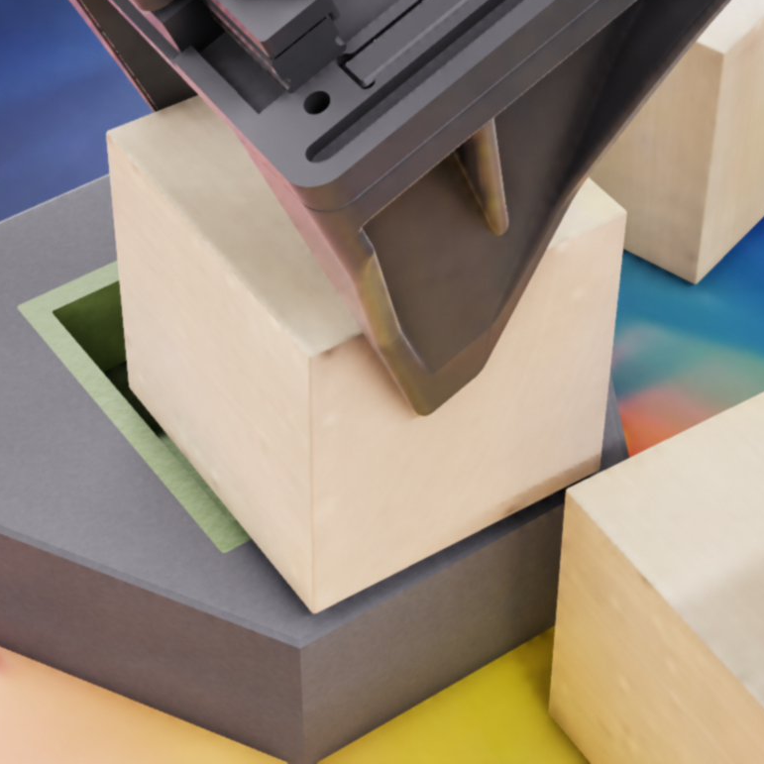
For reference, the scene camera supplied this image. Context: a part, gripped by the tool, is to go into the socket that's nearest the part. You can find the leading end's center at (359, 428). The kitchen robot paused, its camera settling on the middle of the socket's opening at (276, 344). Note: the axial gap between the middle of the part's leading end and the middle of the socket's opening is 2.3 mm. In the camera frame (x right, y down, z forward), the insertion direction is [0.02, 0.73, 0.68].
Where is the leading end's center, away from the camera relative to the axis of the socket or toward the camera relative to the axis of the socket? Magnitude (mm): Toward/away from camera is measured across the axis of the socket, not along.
Toward, 23 mm
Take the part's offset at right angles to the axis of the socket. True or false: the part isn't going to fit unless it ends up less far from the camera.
False
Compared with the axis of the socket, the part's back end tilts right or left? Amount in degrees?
Right, 1°
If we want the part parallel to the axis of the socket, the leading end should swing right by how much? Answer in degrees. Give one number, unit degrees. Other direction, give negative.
1
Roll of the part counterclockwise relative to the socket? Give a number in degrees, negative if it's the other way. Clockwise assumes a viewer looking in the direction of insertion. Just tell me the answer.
-1
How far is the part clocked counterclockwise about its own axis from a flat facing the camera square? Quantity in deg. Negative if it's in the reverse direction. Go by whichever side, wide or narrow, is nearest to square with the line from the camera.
33
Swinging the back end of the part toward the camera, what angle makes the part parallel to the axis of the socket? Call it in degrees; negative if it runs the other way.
1
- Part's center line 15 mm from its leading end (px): (360, 366)
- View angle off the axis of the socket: 45°
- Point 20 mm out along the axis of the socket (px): (272, 262)
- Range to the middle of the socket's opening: 41.7 cm
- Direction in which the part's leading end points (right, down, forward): [0.01, 0.74, 0.67]
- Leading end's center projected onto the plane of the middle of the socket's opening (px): (359, 437)
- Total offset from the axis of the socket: 27 mm
